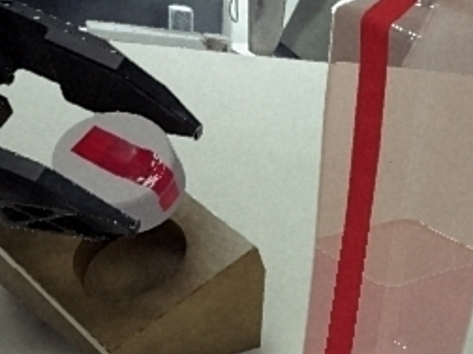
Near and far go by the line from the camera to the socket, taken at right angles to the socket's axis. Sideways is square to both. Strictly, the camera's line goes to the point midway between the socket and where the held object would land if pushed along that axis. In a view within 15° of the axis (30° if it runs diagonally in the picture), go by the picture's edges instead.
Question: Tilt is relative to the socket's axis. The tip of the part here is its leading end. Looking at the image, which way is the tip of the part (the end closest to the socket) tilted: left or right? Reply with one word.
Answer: left
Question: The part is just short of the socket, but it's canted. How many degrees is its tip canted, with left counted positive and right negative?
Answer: +2°
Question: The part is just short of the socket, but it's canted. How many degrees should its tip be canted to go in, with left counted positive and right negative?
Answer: -2°
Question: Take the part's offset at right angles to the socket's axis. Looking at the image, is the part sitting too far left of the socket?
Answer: No
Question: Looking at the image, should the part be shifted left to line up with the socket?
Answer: Yes
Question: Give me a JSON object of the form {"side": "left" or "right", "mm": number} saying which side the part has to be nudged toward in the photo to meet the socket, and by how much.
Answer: {"side": "left", "mm": 10.0}
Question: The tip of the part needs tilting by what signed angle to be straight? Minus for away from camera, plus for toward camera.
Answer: +12°
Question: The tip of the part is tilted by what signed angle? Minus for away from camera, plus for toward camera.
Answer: -12°
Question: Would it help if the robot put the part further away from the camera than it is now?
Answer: No
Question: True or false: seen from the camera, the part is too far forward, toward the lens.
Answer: False
